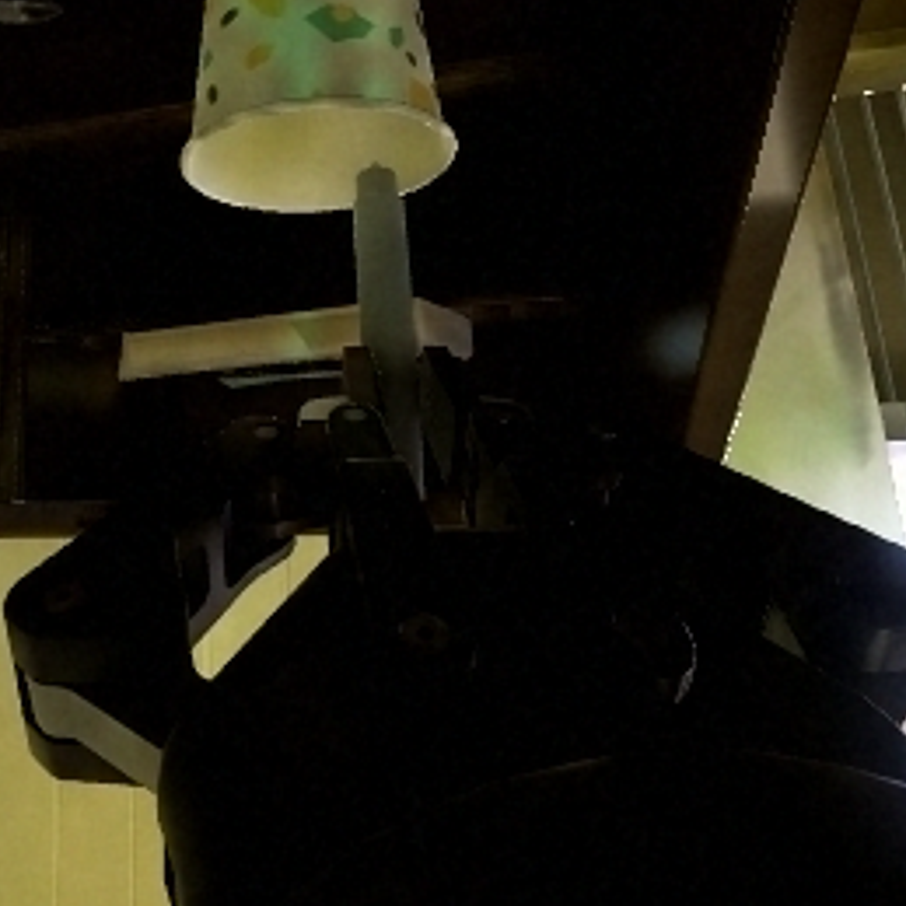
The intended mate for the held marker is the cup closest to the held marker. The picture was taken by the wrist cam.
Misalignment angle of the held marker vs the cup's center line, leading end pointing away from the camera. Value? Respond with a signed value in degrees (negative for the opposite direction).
+15
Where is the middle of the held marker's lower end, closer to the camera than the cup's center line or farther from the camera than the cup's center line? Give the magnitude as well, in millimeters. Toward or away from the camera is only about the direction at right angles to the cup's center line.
Hard to tell from this view: probably between 11.0 mm closer and 2.0 mm farther. A closer look or another angle would help.
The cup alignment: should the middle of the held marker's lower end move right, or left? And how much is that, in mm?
left, 18.3 mm
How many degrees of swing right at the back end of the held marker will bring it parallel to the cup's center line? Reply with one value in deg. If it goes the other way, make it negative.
+1
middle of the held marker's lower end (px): (374, 163)
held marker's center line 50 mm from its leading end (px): (384, 303)
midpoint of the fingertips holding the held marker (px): (393, 379)
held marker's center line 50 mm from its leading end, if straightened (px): (385, 315)
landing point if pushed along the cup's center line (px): (374, 162)
